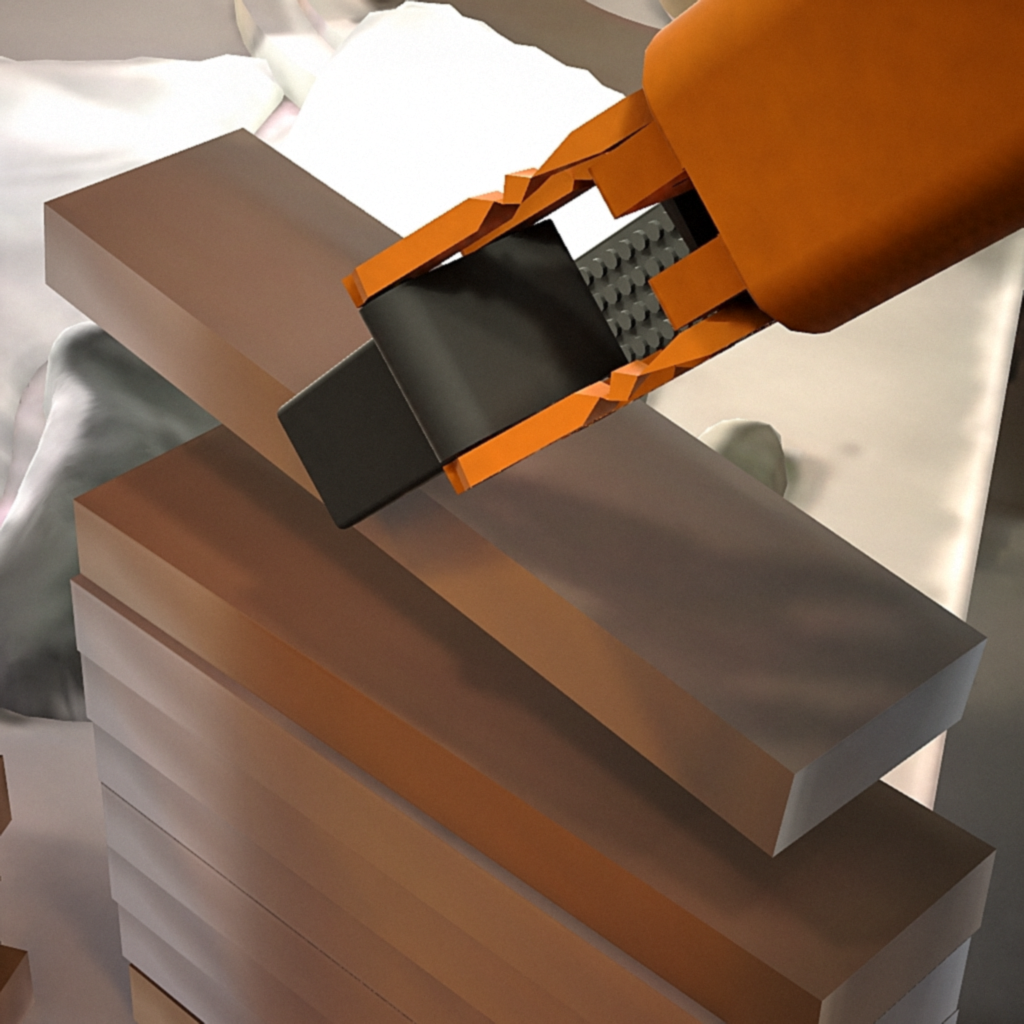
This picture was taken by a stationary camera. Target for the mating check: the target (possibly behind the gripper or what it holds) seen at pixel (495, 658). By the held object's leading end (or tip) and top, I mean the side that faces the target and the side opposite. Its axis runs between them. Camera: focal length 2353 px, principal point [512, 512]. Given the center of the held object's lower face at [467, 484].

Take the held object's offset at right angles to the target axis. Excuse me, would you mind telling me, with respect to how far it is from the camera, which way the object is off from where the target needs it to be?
Too far from the camera
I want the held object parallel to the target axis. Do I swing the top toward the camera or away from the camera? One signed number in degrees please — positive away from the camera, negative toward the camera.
4
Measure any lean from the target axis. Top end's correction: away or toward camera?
away
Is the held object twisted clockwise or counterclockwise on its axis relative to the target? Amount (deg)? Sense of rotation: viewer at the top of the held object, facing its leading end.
clockwise, 2°
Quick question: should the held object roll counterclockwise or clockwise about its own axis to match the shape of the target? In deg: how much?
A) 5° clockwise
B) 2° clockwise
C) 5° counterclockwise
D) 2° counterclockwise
D
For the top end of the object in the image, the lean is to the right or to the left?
right
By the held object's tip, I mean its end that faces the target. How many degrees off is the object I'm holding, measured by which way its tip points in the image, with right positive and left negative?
-5°
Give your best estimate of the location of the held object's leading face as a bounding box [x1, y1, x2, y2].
[45, 205, 961, 857]
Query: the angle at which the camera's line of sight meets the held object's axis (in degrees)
51°
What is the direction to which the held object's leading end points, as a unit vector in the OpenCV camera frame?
[-0.11, 0.76, 0.64]
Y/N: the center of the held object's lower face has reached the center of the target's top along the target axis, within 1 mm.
no
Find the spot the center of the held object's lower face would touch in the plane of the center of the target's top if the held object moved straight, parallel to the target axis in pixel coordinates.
[464, 623]
